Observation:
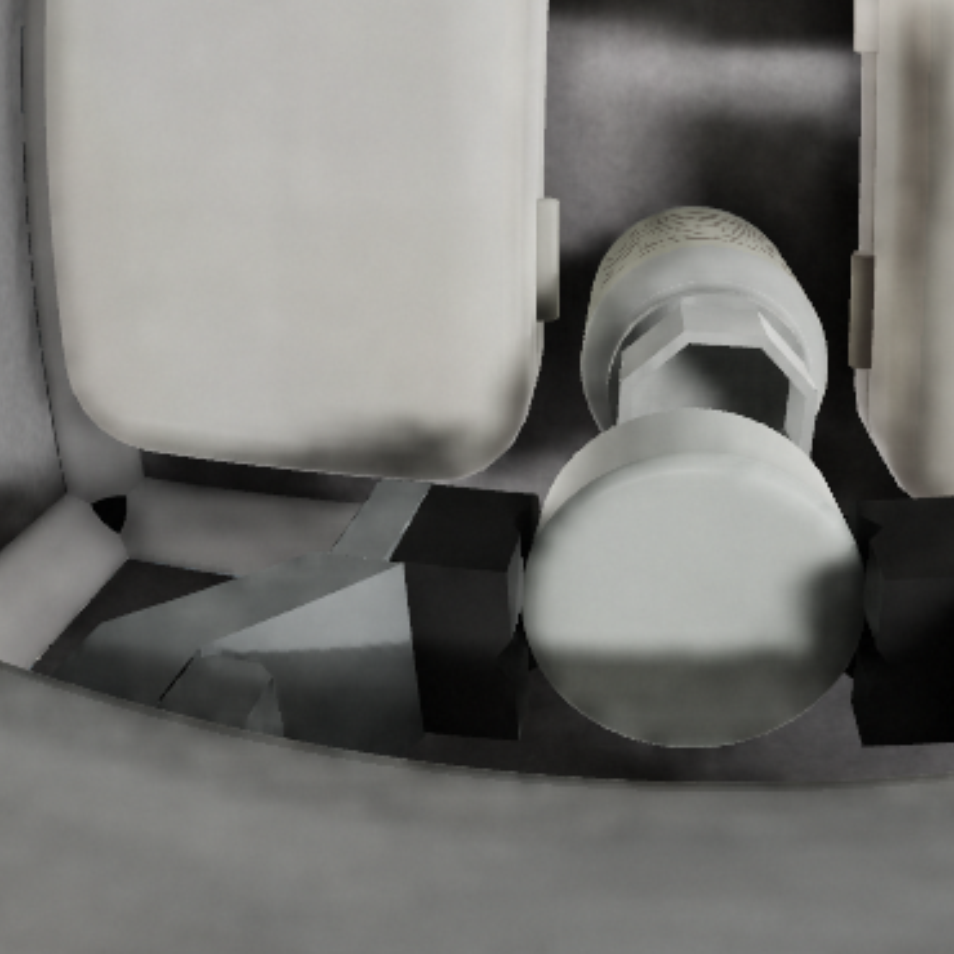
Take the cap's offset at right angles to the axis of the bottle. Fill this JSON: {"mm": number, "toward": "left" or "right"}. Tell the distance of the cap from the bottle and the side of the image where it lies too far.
{"mm": 4.8, "toward": "left"}

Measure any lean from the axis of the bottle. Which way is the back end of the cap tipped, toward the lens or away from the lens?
Toward the lens

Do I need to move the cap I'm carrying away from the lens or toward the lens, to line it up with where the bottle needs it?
I need to move it toward the lens.

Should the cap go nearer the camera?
Yes
